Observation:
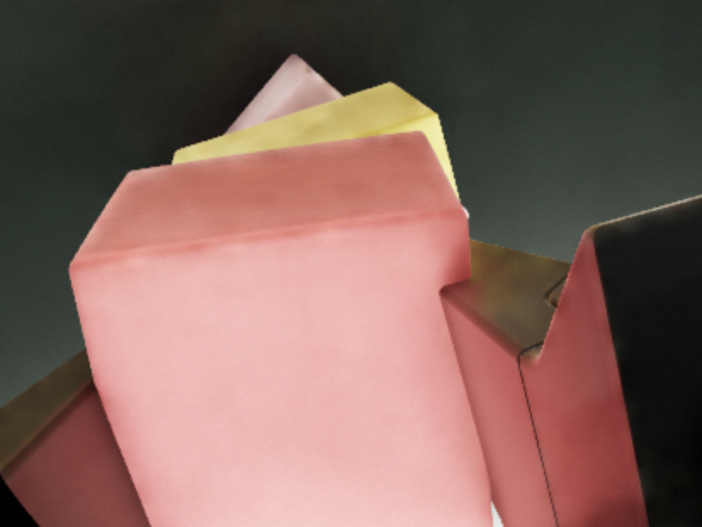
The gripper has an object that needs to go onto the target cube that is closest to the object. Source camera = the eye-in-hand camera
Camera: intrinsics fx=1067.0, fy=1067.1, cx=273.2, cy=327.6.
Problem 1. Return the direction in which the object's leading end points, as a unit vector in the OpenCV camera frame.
[0.02, -0.38, 0.93]
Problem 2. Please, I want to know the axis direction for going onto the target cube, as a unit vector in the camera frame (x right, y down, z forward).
[-0.05, -0.32, 0.95]
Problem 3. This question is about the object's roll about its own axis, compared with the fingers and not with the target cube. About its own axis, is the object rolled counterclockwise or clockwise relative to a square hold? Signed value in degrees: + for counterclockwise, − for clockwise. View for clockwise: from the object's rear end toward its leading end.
-9.1
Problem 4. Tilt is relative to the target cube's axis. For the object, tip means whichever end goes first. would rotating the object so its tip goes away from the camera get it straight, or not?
yes
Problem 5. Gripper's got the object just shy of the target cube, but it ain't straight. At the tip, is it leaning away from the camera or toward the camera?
Toward
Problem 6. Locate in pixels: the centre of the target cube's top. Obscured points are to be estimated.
(338, 284)
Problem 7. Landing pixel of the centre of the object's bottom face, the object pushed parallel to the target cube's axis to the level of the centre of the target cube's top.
(292, 284)
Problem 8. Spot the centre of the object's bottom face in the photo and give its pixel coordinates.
(294, 293)
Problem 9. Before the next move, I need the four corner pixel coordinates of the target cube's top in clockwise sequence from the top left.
(160, 196), (438, 108), (504, 366), (247, 444)
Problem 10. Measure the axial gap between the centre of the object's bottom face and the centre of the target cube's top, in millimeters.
3.9
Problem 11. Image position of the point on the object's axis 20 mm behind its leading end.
(292, 359)
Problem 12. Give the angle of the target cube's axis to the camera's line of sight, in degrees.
17.5
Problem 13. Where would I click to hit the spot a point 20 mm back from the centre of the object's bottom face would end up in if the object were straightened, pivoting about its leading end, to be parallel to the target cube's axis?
(306, 348)
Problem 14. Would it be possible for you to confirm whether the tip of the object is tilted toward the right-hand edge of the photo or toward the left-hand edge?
It is tilted toward the right-hand edge.
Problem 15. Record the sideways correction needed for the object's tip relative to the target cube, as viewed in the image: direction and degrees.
Left, 5.0°
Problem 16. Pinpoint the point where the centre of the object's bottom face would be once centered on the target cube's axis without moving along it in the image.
(341, 293)
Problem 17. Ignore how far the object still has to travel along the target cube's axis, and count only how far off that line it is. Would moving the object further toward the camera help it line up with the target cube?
No
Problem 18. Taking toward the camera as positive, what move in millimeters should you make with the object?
-1.8 mm
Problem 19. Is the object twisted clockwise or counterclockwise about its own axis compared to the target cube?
clockwise
